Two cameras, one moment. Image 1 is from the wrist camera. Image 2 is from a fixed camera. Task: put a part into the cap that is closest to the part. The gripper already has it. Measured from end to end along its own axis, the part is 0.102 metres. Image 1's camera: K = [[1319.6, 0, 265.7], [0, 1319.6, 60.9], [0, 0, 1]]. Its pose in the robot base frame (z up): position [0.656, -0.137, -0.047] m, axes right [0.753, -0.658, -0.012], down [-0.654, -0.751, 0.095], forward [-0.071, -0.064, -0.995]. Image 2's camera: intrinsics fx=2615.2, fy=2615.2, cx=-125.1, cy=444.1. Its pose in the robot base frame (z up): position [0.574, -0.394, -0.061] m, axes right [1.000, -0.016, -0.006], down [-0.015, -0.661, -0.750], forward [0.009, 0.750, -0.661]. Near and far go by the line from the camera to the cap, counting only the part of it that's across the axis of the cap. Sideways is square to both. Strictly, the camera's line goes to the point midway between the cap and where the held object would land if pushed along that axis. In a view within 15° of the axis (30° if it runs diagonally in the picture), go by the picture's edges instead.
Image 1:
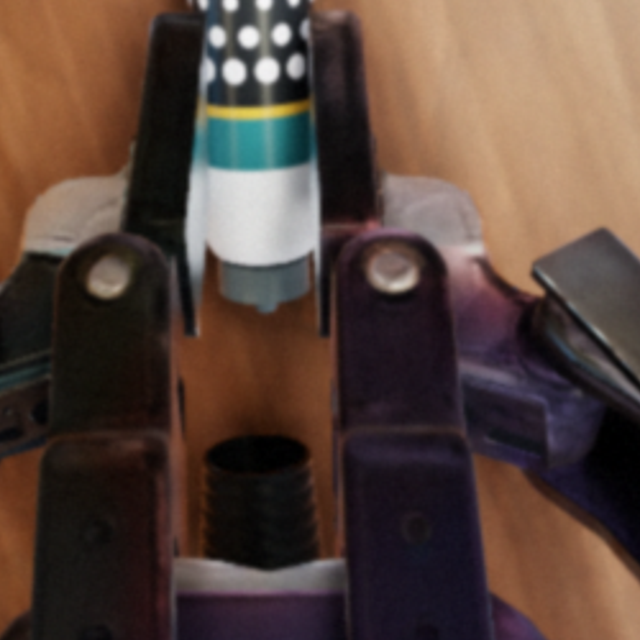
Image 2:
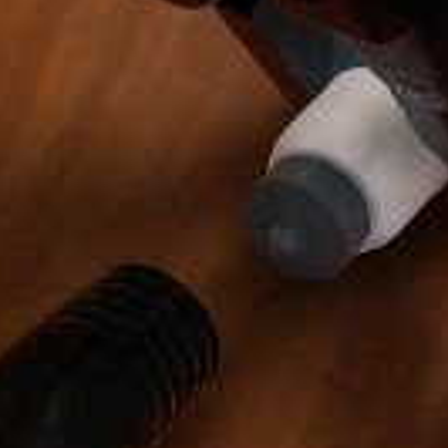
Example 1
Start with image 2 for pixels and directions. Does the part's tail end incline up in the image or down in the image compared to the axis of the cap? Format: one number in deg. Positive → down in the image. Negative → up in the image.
-3
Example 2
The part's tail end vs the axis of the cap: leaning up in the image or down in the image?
up
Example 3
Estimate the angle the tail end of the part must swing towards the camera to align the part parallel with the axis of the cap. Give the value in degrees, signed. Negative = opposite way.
-5
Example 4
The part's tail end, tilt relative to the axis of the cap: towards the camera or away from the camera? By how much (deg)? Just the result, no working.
towards, 5°
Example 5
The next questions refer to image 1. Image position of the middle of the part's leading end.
(266, 312)
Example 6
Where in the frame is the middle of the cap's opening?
(256, 453)
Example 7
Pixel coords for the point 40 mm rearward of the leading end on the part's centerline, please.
(252, 31)
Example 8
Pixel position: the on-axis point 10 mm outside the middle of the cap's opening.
(252, 384)
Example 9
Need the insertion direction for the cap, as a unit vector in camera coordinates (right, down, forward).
[0.05, 0.99, 0.09]
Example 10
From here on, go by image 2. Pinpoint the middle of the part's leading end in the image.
(276, 250)
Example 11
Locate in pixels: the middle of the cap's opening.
(154, 330)
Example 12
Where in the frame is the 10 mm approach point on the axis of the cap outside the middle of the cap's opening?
(207, 281)
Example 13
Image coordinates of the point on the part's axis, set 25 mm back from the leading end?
(395, 124)
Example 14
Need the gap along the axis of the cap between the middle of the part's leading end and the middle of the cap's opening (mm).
20.0 mm
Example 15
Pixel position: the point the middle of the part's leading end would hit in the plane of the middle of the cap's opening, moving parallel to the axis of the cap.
(174, 346)
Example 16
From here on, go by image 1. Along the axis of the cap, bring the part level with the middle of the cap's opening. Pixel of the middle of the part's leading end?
(273, 450)
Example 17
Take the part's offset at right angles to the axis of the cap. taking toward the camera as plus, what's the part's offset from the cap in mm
-0.8 mm
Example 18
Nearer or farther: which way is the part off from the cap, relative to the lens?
Farther
